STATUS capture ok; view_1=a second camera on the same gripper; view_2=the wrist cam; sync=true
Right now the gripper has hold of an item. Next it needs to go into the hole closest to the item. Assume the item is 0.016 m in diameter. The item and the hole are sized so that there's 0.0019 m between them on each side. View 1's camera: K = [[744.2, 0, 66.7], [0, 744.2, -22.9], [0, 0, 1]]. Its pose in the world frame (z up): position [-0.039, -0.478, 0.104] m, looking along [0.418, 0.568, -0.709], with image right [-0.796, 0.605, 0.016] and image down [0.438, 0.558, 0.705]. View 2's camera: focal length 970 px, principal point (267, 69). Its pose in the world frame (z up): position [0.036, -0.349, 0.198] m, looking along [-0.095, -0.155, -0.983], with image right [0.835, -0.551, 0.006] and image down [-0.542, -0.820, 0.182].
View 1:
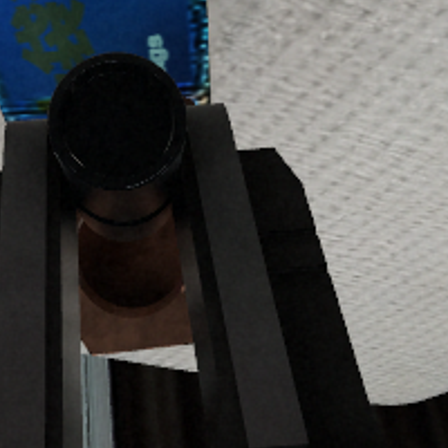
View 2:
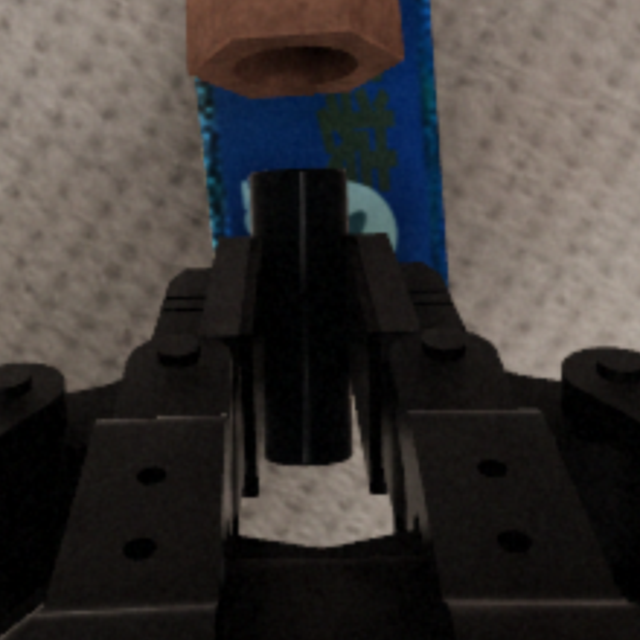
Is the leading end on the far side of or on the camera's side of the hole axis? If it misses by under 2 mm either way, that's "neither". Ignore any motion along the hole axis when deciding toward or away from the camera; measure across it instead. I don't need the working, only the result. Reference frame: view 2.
far side
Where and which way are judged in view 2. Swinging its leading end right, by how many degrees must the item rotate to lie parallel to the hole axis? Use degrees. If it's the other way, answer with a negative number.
-1
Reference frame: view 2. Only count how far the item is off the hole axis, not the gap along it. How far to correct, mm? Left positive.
-0.6 mm
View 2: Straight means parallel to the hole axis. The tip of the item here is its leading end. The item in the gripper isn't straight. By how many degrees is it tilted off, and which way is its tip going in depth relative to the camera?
9°, tip toward the camera
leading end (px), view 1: (124, 186)
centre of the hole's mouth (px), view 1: (130, 254)
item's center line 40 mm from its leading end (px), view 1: (118, 126)
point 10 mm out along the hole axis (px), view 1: (129, 259)
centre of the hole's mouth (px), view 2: (295, 68)
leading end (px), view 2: (297, 172)
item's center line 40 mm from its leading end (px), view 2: (307, 429)
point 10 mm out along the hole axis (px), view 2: (299, 129)
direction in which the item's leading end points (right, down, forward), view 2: [-0.03, -0.98, 0.18]
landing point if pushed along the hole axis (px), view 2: (292, 89)
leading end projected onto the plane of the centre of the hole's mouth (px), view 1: (126, 186)
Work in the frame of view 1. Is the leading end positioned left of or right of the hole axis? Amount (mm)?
left, 0.4 mm
